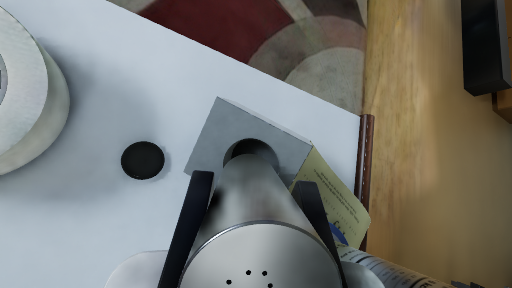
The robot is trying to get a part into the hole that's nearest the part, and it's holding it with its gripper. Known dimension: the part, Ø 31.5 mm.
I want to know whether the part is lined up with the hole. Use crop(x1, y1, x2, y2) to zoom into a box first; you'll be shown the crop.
crop(90, 38, 340, 288)
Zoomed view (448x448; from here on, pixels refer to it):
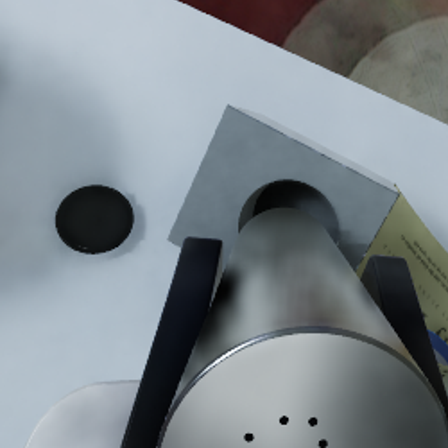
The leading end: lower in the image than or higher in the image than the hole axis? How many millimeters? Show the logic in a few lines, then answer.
Leading end at (283, 257), hole at (287, 231)
Gap along the axis ≈ 7.4 mm
Pushed straight in, it lands at (288, 250)
Its miss has a component of 19.5 px toward the bottom of the picture
Scale that way ≈ 2.94 px/mm
Offset = 19.5 / 2.94 = 6.6 mm
=> 6.6 mm lower
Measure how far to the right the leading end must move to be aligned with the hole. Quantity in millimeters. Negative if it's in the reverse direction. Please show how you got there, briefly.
Leading end at (283, 257), hole at (287, 231)
Gap along the axis ≈ 7.4 mm
Pushed straight in, it lands at (288, 250)
Its miss has a component of 0.6 px to the right
Scale that way ≈ 2.96 px/mm
Offset = 0.6 / 2.96 = 0.2 mm
=> -0.2
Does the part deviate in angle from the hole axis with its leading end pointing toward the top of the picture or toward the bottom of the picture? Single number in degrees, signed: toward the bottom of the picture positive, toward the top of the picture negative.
1
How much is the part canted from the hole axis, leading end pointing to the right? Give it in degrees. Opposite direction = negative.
-14
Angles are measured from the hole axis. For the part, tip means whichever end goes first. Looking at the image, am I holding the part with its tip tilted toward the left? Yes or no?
Yes
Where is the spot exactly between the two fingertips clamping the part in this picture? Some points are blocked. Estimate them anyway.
(290, 275)
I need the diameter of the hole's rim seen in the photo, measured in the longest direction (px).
104
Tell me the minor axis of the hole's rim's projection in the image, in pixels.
98
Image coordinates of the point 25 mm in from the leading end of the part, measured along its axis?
(286, 286)
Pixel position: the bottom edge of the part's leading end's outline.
(283, 305)
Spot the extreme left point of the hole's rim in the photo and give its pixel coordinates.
(238, 229)
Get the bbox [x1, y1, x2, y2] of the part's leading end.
[232, 207, 333, 305]
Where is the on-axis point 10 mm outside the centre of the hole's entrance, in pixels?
(281, 238)
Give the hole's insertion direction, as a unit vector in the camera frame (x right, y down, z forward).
[0.18, -0.12, 0.98]
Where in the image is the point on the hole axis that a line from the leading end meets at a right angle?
(282, 236)
